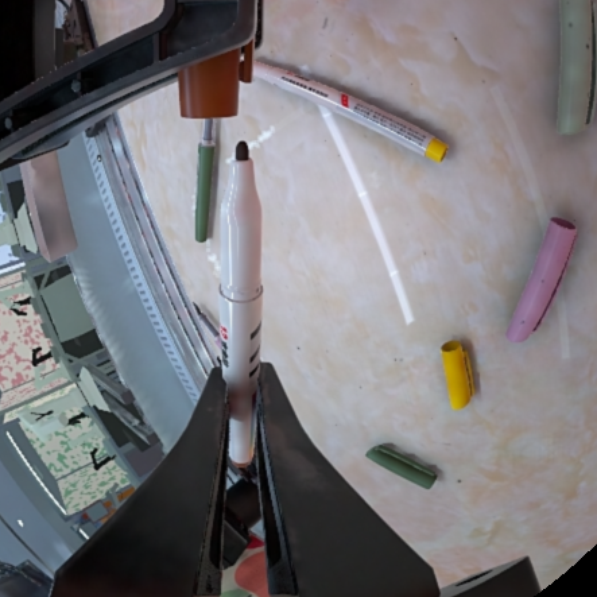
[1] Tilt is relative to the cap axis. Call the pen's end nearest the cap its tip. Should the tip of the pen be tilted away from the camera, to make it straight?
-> Yes

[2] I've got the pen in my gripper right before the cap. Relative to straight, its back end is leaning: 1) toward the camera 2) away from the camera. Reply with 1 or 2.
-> 2

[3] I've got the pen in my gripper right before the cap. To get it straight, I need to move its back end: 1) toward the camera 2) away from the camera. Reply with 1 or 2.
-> 1

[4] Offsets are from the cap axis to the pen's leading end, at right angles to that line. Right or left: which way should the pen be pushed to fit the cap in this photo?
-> It should be pushed to the left.

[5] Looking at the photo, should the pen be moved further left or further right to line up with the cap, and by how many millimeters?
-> Further left, 6.0 mm
